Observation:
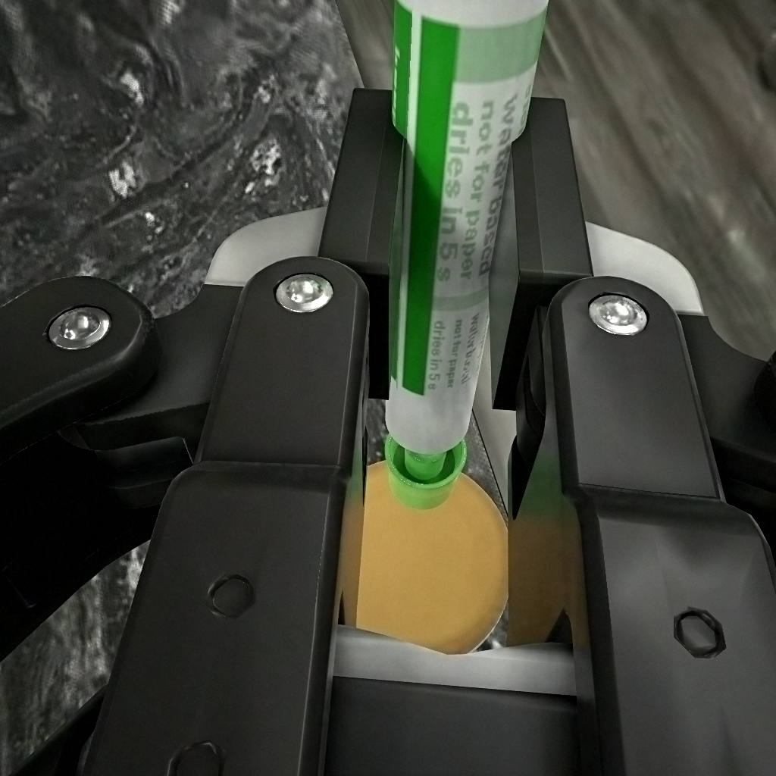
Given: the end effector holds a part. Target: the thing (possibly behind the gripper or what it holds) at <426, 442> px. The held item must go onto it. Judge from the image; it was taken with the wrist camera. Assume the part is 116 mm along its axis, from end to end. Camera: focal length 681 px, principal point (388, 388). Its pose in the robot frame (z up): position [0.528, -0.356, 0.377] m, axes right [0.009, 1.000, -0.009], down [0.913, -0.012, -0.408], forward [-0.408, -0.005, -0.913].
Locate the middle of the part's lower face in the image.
(426, 420)
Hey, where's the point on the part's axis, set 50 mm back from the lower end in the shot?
(447, 221)
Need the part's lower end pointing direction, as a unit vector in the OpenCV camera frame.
[-0.02, 0.62, 0.78]
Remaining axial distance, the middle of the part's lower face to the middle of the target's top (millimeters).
13 mm
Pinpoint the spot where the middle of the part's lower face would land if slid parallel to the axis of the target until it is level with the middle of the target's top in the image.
(424, 442)
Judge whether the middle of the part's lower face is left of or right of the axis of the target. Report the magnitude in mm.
0 mm
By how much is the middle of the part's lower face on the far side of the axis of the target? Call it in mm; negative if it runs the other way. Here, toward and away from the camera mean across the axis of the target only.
0
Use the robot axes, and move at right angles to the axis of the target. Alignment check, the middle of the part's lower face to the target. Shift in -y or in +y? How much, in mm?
+y, 1 mm
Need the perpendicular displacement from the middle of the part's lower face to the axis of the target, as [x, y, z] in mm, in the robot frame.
[-0.1, 0.5, 0.0]
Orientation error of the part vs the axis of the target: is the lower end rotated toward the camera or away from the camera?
Toward
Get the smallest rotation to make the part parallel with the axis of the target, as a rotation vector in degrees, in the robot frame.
[2, 14, 0]
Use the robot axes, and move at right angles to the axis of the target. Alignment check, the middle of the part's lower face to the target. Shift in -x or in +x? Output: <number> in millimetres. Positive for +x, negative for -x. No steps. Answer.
0
